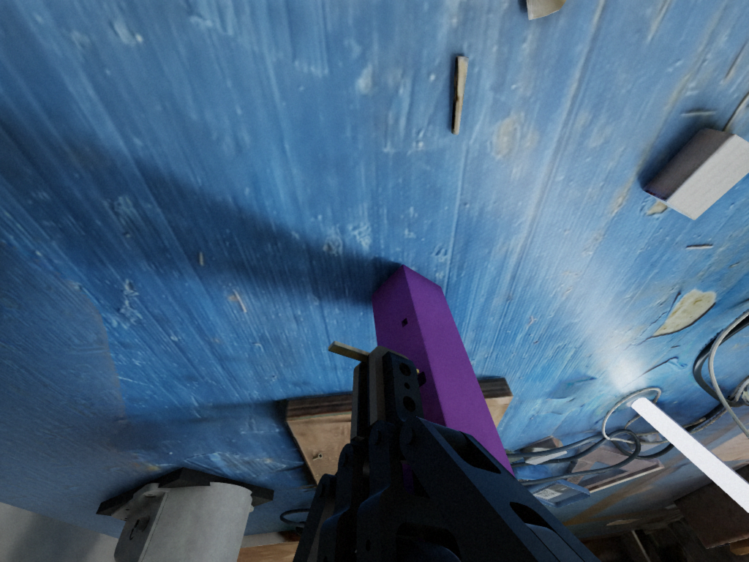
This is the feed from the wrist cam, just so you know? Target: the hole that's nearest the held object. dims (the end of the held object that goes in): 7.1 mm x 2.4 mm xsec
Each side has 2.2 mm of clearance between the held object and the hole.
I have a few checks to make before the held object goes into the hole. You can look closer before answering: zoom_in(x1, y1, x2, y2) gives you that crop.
zoom_in(360, 310, 460, 410)
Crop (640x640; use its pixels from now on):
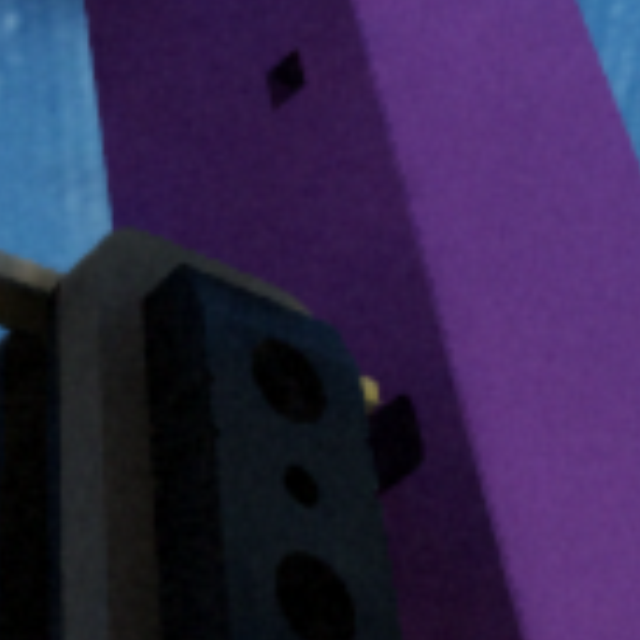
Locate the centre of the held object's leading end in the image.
(361, 411)
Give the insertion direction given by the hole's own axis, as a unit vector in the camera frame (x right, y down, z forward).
[0.78, 0.42, 0.46]
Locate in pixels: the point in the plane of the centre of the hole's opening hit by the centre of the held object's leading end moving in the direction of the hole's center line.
(365, 413)
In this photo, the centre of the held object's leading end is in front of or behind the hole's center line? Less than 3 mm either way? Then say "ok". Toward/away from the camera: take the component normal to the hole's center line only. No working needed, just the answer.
ok
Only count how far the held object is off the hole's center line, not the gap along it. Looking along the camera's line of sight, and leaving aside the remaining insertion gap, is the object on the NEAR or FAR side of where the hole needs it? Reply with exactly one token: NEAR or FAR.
FAR
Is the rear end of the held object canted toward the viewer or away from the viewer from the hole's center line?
away
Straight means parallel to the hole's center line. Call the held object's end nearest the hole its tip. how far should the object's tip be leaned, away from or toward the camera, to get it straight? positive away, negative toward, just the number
+4°
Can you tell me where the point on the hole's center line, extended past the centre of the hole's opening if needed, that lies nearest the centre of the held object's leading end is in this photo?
(365, 457)
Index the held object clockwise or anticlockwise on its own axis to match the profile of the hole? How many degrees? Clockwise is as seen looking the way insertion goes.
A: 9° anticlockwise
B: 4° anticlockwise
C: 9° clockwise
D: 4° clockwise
A
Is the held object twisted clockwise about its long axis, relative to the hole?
yes
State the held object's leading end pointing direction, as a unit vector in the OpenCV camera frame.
[0.83, 0.38, 0.41]
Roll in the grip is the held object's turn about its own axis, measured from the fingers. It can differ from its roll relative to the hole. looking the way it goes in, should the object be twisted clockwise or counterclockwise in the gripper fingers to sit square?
counterclockwise
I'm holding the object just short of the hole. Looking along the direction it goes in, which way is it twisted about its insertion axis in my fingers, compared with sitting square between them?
Clockwise
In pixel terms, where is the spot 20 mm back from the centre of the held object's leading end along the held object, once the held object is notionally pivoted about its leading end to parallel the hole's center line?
(179, 341)
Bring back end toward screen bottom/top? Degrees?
Toward screen top, 2°
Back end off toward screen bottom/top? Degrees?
Toward screen bottom, 2°
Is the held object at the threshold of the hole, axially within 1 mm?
yes
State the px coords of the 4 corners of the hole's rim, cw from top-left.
(315, 454), (408, 387), (427, 462), (330, 529)
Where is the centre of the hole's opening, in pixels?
(369, 458)
